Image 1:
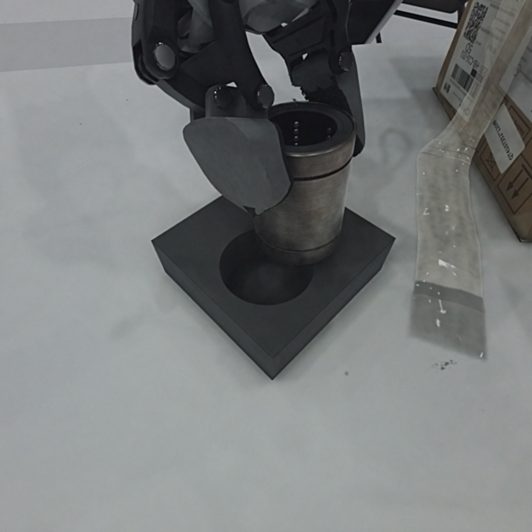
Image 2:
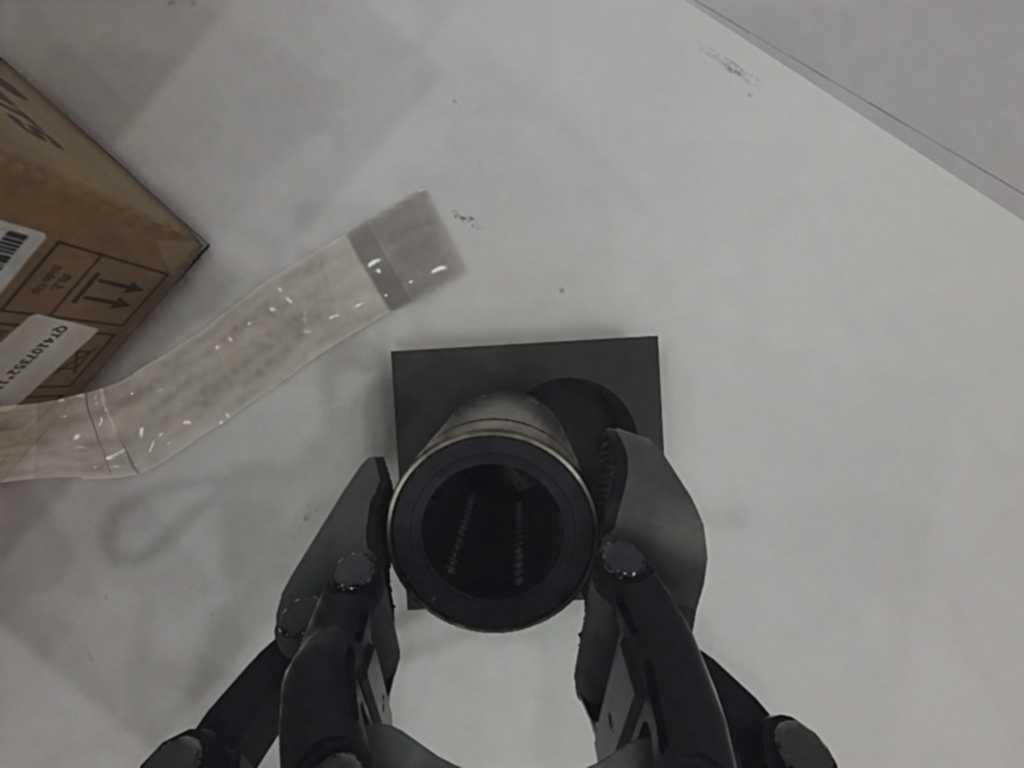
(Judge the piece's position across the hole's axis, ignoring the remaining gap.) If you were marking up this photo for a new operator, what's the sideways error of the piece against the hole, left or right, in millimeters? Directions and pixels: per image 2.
Left, 27 mm
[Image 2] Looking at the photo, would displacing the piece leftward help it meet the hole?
No
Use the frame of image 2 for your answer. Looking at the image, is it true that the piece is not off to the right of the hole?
Yes
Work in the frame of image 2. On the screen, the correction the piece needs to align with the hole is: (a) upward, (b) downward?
(a) upward
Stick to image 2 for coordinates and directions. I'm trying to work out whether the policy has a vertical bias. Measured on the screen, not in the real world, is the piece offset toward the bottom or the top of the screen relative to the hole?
Bottom
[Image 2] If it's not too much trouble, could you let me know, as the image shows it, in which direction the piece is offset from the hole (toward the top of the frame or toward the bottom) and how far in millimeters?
Toward the bottom of the frame, 2 mm
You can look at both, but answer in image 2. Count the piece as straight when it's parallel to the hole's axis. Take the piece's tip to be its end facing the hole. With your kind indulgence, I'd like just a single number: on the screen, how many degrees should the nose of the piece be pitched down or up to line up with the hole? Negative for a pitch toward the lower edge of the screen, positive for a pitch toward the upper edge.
-6°
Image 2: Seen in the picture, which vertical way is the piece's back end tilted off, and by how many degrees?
Down, 6°
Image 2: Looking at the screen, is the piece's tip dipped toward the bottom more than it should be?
No
